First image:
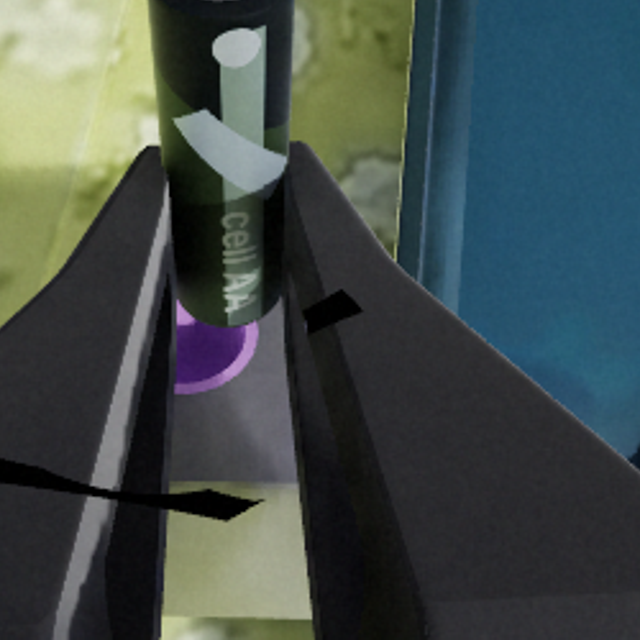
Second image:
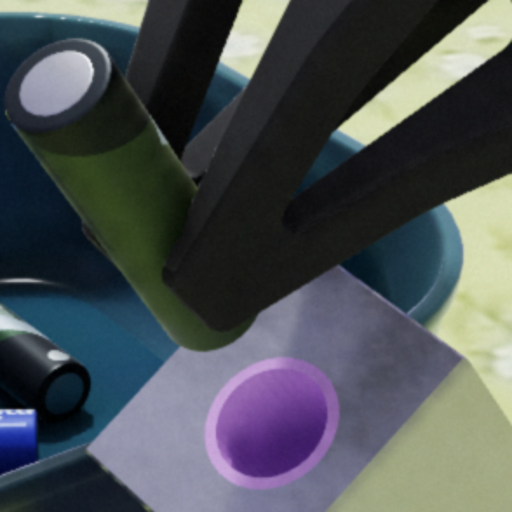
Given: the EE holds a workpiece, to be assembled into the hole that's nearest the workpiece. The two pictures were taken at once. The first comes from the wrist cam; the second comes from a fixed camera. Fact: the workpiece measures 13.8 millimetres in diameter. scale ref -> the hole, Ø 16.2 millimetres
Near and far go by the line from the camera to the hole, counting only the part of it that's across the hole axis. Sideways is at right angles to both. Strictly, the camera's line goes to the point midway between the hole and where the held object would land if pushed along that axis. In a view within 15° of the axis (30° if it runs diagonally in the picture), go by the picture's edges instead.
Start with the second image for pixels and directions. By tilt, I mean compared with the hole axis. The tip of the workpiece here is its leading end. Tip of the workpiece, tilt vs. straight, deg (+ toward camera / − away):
2.6°
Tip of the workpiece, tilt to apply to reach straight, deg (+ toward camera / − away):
-2.6°
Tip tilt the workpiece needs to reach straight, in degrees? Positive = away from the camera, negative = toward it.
+2.6°
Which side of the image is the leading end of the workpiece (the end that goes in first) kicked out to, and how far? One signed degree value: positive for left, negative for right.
3.3°
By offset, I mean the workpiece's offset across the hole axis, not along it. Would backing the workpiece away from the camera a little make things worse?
Yes
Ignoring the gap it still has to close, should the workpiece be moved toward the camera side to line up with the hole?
Yes
